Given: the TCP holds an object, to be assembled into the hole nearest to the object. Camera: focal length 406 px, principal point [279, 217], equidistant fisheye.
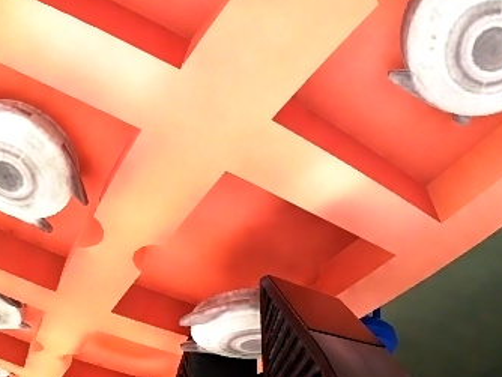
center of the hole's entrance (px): [237, 288]
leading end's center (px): [258, 314]
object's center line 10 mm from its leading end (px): [259, 344]
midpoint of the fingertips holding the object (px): [258, 315]
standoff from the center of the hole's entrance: 10.0 mm
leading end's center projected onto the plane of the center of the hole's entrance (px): [257, 288]
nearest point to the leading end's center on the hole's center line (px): [237, 314]
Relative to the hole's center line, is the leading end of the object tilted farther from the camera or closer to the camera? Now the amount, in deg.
closer, 6.1°
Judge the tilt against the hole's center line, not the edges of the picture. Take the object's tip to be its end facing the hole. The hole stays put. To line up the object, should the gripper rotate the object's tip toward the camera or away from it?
Rotate the tip 6.1° away from the camera.
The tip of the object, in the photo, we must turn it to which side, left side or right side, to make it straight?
right
